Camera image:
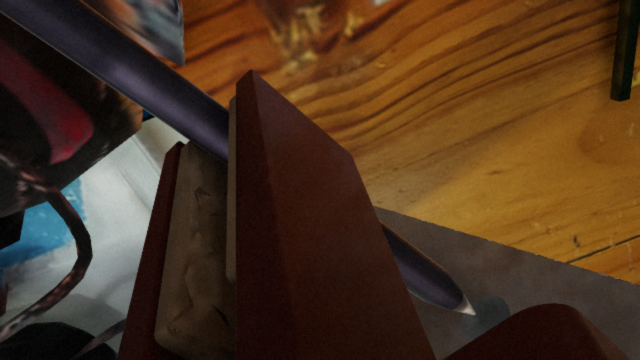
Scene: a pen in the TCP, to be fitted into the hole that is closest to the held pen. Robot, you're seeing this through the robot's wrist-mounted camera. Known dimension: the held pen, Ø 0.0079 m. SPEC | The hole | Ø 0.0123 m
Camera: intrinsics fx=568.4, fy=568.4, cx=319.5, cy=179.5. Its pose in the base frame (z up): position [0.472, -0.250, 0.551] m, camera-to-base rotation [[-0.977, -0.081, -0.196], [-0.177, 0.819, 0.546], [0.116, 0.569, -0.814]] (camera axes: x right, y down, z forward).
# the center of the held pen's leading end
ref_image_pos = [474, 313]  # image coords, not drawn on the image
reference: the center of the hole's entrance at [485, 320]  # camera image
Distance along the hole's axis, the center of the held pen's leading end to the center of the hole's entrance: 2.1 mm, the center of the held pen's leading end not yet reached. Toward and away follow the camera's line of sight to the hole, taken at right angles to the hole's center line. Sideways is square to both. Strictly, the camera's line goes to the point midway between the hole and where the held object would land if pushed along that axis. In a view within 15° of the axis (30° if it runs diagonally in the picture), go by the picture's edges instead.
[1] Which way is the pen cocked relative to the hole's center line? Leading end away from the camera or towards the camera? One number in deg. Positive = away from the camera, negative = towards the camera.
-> 3.7
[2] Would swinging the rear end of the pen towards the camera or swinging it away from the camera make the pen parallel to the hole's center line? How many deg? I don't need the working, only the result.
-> 3.7° away
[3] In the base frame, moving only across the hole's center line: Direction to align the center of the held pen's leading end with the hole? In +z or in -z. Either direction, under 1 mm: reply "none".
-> +z
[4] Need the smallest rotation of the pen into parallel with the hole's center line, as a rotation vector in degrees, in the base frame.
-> [3, 3, -1]
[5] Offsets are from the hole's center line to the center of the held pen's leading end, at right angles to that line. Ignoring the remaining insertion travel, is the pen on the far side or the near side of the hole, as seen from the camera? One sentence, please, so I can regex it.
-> It is on the far side.
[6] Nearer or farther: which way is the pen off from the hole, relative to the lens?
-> Farther
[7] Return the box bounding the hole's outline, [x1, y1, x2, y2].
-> [461, 295, 510, 346]
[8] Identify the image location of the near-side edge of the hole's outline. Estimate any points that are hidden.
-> [503, 335]
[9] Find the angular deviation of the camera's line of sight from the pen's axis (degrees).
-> 37.7
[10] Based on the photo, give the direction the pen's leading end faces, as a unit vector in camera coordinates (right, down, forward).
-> [0.68, 0.50, 0.54]
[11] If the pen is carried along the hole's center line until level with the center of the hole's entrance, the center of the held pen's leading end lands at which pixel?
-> [479, 317]
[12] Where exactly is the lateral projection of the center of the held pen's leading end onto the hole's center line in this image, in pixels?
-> [479, 316]
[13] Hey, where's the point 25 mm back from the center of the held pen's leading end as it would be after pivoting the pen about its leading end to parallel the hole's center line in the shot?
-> [407, 259]
